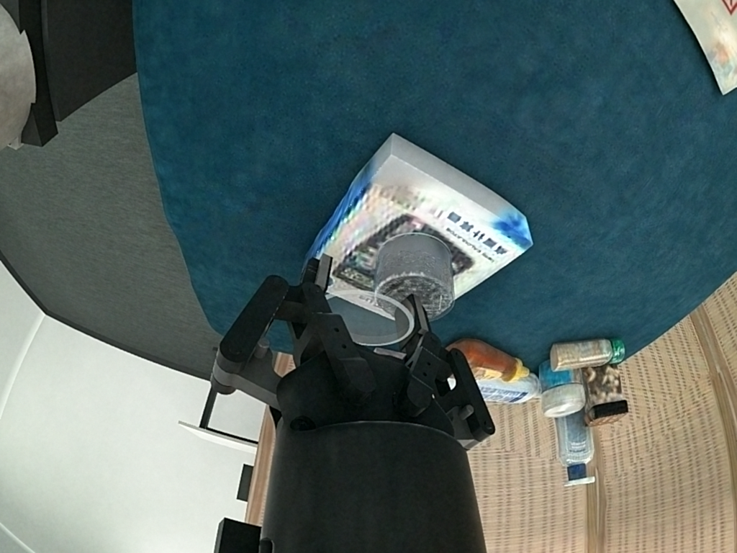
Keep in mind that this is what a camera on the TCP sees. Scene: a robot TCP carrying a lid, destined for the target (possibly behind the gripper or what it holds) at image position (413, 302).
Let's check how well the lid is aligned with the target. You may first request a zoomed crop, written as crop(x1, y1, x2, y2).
crop(220, 110, 490, 380)
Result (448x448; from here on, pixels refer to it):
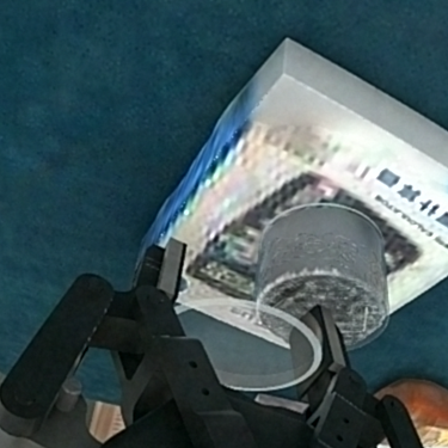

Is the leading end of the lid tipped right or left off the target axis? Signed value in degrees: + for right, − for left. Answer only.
1.8

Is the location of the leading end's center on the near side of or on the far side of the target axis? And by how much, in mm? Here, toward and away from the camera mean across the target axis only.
19 mm to the near side

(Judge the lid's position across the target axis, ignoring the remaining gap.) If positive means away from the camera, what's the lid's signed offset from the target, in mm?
-19 mm

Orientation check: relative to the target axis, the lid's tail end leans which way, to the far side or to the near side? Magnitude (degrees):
0.5 degrees to the near side
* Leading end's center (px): (240,335)
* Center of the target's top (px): (320,318)
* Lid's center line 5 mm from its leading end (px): (238,346)
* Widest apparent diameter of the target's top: 138 px
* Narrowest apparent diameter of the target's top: 80 px
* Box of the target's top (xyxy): [251, 274, 389, 354]
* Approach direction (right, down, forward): [0.10, -0.77, 0.63]
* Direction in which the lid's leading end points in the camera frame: [0.14, -0.76, 0.63]
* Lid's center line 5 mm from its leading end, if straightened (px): (238,346)
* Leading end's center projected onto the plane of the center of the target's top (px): (246,284)
